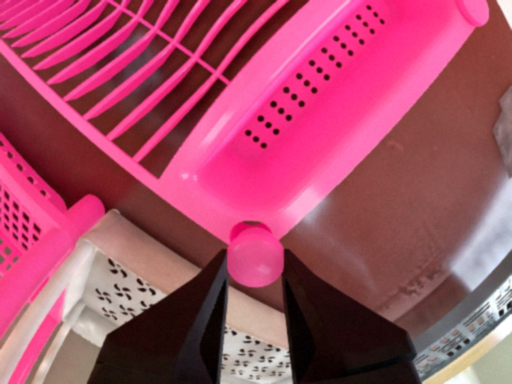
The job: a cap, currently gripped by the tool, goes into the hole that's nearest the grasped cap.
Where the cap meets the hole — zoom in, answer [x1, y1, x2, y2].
[210, 190, 310, 290]
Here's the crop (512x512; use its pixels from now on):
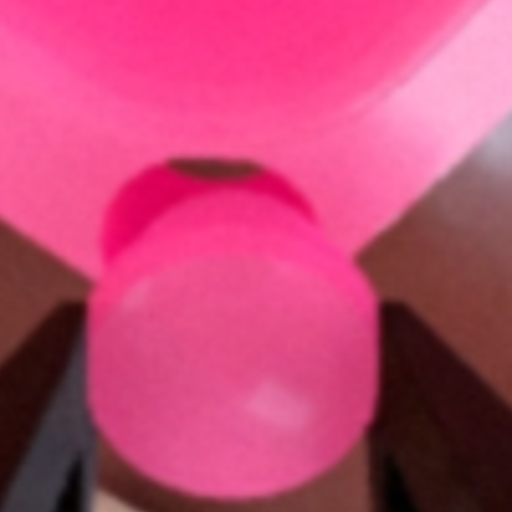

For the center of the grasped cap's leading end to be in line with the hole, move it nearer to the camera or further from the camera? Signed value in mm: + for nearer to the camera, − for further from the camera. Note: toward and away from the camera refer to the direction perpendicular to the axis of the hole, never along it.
2.8

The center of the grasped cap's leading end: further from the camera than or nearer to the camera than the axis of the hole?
further

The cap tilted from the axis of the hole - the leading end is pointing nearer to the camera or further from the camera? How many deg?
10 deg further

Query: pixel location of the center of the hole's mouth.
(210, 245)

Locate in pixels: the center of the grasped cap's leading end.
(231, 284)

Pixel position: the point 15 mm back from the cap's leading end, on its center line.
(232, 356)

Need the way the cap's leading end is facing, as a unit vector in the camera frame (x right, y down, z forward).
[-0.01, -0.25, 0.97]

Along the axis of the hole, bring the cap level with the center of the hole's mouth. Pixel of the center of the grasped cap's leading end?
(232, 266)

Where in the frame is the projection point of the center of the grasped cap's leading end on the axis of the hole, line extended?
(210, 263)

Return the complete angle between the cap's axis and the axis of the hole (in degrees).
10
